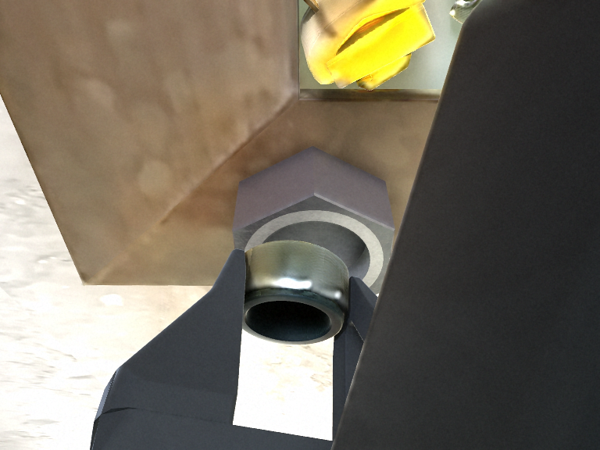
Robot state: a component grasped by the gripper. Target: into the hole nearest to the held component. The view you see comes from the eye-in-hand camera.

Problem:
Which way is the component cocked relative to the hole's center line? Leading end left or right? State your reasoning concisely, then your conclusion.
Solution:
Leading end at [292, 271]
10 mm back along its center line: [290, 298]
If it were straight, that would be at [292, 295]
The difference has a component of 2.5 px left
At about 3.29 px/mm, that's 2.5 / 3.29 = 0.8 mm
Its back end leans asin(0.8 / 10) = 5° that way, so its leading end points right
Answer: Right
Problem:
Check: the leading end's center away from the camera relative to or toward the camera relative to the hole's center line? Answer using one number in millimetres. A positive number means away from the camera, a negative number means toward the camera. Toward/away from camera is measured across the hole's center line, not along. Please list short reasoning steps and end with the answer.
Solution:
Leading end at [292, 271], hole at [313, 263]
Gap along the axis ≈ 7.2 mm
Pushed straight in, it lands at [293, 254]
Its miss has a component of 8.6 px toward the camera
Scale that way ≈ 2.11 px/mm
Offset = 8.6 / 2.11 = 4.1 mm
Answer: -4.1
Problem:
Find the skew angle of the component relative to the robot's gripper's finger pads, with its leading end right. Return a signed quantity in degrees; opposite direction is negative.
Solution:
0
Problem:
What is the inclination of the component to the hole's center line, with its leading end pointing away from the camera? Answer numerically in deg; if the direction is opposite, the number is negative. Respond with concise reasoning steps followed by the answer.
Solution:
If it were straight, the component would be seen about 47° from end-on
It's seen about 58° from end-on
Its back end leans 58 - 47 = 11° away from the camera, so its leading end points toward the camera
Answer: -11
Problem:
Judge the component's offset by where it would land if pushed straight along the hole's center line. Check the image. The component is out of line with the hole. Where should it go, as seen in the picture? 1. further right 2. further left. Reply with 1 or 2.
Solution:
1
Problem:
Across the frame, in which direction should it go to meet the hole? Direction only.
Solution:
right
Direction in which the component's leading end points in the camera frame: [0.07, -0.79, 0.61]
